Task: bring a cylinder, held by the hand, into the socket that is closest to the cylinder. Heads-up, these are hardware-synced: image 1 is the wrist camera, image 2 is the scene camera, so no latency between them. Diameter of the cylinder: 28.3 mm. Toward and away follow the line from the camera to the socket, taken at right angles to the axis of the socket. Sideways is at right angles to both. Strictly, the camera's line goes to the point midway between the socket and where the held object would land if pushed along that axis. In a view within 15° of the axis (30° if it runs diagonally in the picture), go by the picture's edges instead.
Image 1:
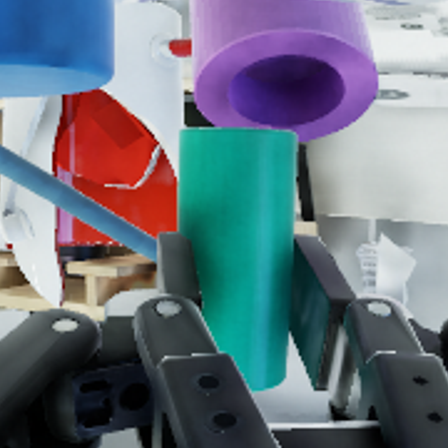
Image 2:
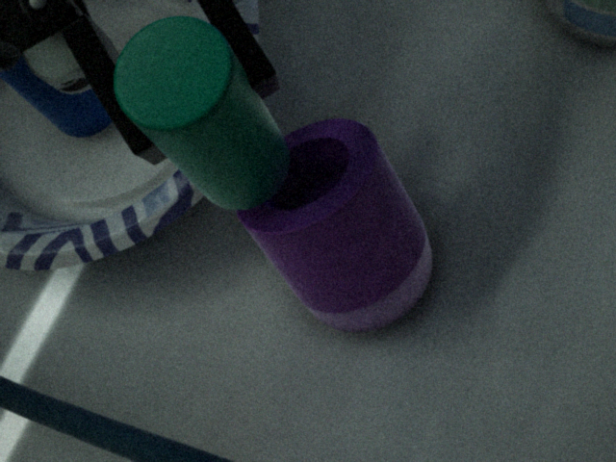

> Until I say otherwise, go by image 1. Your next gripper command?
Tilt the cylinder's rear end 6° to the right and 32° nearer to the camera, pivoting on its leading end. Move the cylinder 13 mm to the right and 4 mm further from the camera. Then guide it straight in.
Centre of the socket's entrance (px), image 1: (286,92)
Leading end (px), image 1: (237,129)
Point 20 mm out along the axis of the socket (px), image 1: (293,159)
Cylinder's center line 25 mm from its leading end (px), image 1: (235,233)
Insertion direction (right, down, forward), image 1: [0.04, -0.95, 0.31]
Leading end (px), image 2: (242,164)
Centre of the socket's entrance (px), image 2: (303,172)
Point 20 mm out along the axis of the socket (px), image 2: (271,123)
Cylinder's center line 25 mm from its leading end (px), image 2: (217,131)
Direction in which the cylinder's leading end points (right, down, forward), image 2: [0.19, 0.27, 0.94]
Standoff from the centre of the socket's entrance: 13 mm
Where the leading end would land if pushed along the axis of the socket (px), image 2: (264,195)
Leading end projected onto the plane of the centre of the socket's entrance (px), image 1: (235,86)
